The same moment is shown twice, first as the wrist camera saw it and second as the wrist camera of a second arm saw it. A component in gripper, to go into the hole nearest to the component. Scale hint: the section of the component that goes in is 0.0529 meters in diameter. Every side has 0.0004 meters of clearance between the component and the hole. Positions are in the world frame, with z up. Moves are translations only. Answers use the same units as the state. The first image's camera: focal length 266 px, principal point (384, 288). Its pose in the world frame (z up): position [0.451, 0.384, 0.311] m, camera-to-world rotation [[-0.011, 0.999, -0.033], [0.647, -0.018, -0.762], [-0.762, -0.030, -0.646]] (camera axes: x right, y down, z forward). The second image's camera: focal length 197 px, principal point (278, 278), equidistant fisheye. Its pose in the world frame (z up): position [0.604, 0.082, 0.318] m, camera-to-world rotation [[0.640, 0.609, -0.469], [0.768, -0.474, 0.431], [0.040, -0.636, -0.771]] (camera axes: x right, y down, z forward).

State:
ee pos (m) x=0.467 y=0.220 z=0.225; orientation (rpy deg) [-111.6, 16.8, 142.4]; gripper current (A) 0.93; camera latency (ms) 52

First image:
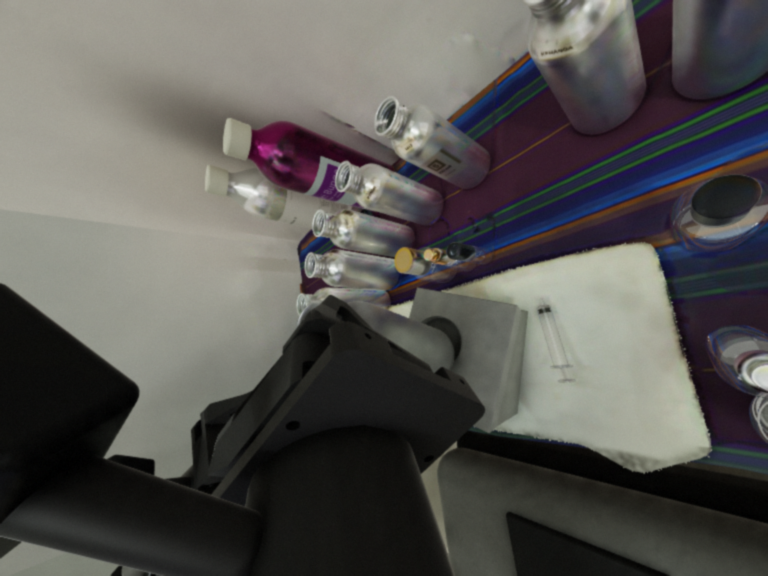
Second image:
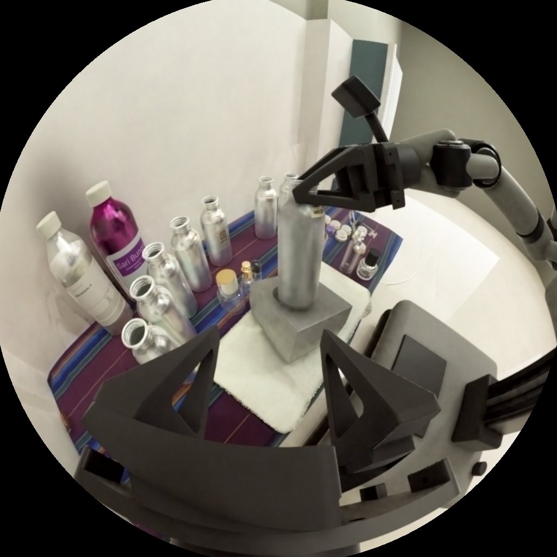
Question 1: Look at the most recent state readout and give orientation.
[-111.6, 16.8, 142.4]
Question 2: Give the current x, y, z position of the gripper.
x=0.467 y=0.220 z=0.225
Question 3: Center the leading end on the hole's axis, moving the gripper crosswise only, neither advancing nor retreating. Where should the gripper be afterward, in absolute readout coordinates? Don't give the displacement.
x=0.454 y=0.221 z=0.222
